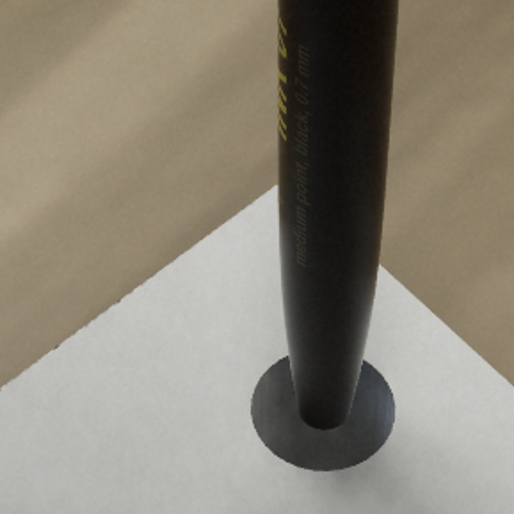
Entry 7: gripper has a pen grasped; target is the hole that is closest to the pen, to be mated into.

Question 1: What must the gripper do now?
It's lined up and straight, so push it straight in.
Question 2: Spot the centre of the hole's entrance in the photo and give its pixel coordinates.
x=323, y=409
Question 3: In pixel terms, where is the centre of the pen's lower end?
x=324, y=407
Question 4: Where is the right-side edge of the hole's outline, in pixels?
x=395, y=413
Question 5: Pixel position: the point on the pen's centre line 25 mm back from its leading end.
x=329, y=265
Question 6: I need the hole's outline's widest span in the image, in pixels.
145 px
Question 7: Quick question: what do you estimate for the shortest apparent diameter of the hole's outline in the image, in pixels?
122 px
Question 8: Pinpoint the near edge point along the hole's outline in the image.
x=319, y=471
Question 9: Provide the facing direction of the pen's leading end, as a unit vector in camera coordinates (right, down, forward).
[-0.02, 0.54, 0.84]
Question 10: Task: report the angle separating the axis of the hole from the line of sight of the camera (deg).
32 degrees
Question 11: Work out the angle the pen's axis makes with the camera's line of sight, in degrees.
33 degrees
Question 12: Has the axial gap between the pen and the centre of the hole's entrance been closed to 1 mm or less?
Yes
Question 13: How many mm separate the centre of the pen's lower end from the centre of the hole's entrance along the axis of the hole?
0.3 mm
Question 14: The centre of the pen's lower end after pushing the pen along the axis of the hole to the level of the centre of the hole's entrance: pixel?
x=324, y=409
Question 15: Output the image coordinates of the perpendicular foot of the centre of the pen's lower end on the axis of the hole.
x=323, y=407
